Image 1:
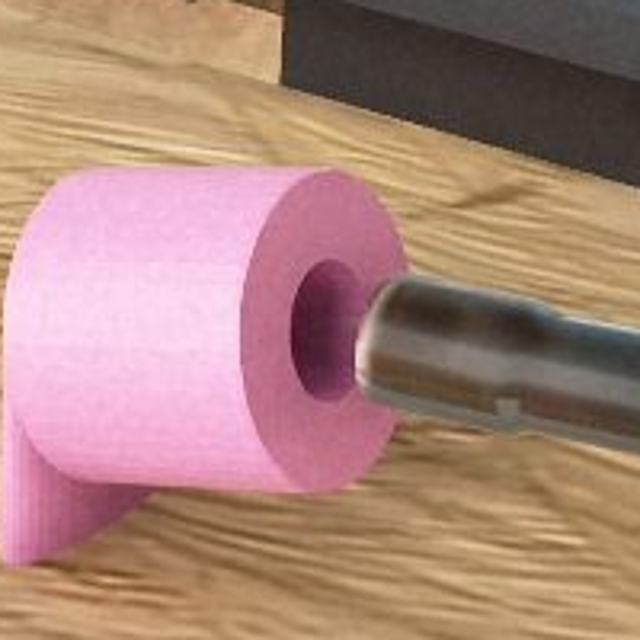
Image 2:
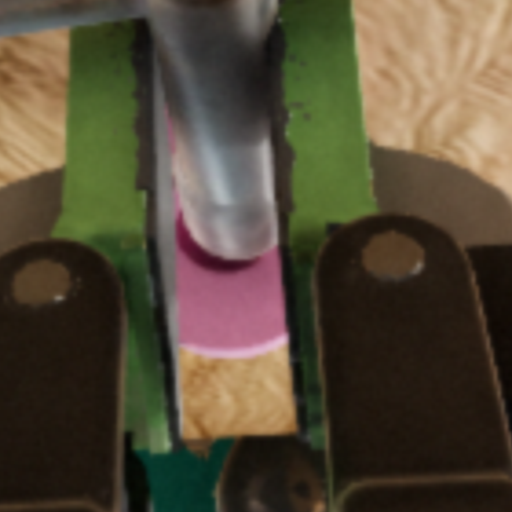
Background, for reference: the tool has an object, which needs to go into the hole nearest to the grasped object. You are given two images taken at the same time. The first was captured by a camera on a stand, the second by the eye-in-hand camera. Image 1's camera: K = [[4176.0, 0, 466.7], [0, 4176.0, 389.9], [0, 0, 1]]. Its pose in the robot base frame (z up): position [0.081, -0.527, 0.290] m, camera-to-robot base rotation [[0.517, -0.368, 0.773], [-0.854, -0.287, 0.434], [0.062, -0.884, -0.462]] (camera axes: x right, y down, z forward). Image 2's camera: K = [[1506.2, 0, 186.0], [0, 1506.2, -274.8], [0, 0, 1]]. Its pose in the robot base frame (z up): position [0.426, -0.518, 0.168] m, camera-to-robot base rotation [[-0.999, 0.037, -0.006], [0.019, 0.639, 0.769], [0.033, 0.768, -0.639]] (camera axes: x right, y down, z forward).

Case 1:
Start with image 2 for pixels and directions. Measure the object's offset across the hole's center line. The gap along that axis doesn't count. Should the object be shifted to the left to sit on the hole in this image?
Yes

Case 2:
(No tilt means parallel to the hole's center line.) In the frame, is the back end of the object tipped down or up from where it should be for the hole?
up

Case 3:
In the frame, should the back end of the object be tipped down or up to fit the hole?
down

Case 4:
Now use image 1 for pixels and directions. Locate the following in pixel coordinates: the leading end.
(386, 338)

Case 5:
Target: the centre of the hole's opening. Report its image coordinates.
(329, 331)

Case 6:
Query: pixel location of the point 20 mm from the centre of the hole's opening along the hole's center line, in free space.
(489, 335)

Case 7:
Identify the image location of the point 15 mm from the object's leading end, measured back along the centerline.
(512, 365)

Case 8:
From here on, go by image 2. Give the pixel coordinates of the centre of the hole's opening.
(225, 212)

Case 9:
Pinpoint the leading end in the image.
(237, 205)

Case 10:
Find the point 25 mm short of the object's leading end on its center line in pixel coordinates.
(229, 139)

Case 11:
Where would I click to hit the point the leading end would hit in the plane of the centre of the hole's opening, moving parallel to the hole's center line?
(238, 212)

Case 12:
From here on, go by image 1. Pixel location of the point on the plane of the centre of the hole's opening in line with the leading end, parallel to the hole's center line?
(321, 336)

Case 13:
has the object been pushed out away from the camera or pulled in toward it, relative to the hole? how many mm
pulled in toward the camera, 2 mm

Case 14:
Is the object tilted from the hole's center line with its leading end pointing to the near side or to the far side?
Near side

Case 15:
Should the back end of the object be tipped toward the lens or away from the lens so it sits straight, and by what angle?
Toward the lens, 5°
